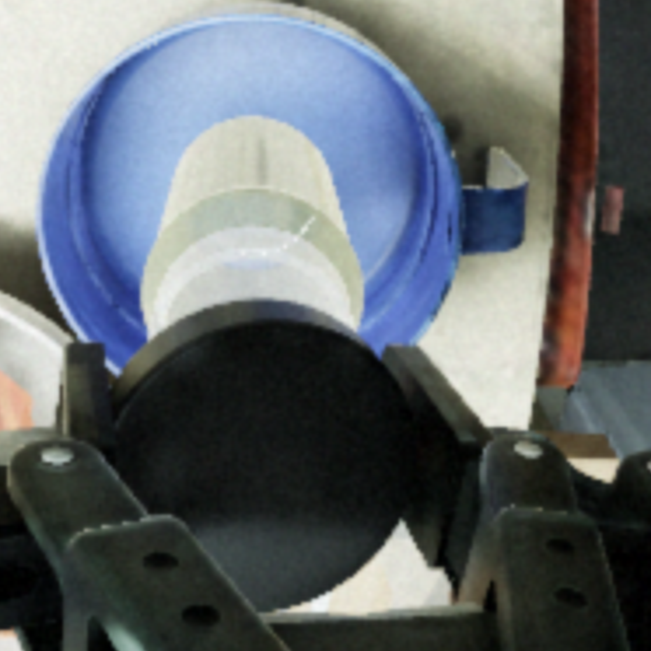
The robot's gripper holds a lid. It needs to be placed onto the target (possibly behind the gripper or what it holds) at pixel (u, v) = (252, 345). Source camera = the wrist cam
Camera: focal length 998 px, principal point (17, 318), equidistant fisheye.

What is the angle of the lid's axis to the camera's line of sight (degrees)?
27
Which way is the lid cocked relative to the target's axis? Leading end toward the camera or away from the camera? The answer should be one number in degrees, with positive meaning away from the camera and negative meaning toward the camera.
6
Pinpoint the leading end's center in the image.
(250, 448)
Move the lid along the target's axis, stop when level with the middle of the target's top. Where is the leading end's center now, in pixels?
(252, 347)
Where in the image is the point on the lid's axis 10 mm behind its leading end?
(261, 476)
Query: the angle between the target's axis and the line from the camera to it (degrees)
25
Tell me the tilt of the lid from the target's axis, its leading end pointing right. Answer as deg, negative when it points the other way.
-11
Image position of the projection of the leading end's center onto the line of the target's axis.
(249, 445)
